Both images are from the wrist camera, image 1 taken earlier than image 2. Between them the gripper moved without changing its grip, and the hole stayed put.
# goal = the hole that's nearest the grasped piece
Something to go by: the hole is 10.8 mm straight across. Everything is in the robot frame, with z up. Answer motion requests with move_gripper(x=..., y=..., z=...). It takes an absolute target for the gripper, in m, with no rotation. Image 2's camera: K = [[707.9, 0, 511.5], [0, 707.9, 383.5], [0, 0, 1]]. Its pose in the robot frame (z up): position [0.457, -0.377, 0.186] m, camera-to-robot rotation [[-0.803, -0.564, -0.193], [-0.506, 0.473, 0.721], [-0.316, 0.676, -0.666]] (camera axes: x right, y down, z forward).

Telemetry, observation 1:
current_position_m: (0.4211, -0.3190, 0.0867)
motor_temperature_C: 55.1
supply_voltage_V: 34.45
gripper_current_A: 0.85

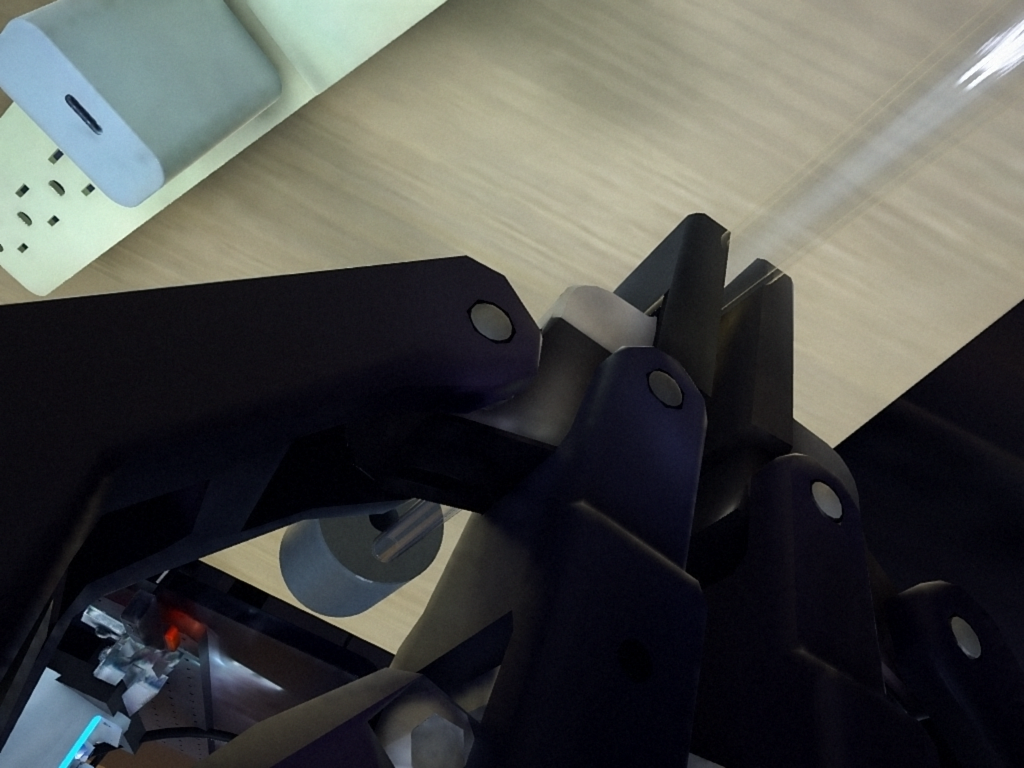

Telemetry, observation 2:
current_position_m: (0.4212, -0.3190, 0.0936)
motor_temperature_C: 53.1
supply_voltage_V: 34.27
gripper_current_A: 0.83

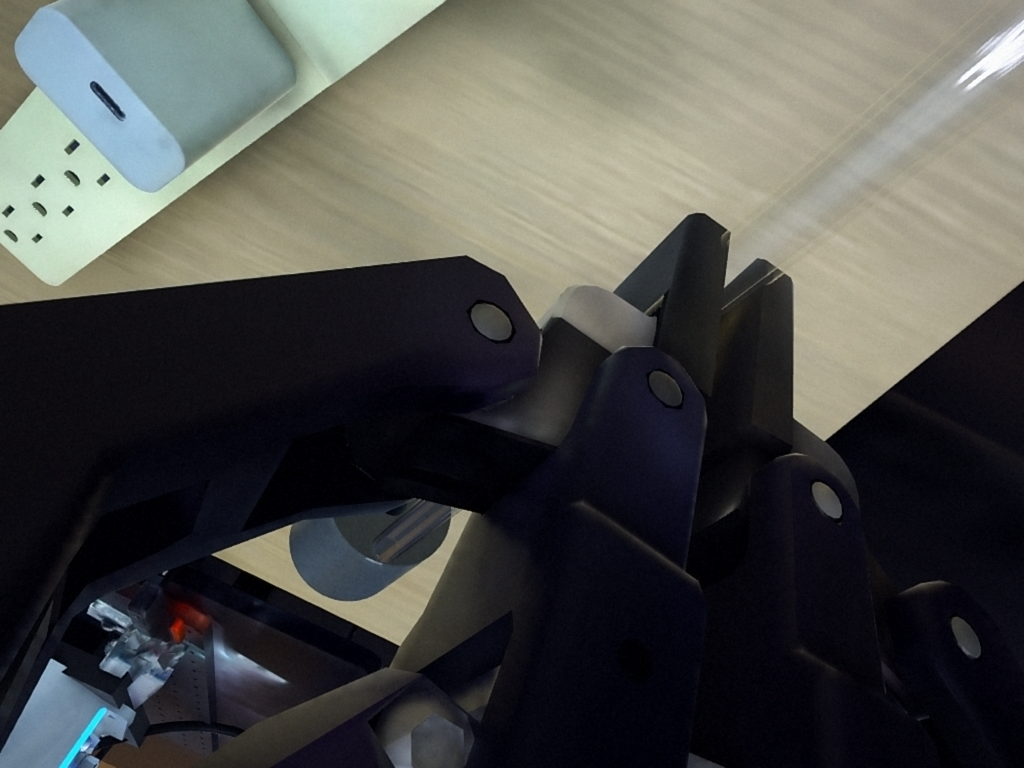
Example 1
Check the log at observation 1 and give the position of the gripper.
(0.4211, -0.3190, 0.0867)

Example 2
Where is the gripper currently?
(0.4212, -0.3190, 0.0936)

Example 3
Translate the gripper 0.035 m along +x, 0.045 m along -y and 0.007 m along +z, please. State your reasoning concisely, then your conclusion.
Now at (0.4212, -0.3190, 0.0936)
Move by (0.0350, -0.0450, 0.0070)
x: 0.4212 + 0.0350 = 0.4562
y: -0.3190 - 0.0450 = -0.3640
z: 0.0936 + 0.0070 = 0.1006
Answer: move_gripper(x=0.4562, y=-0.3640, z=0.1006)
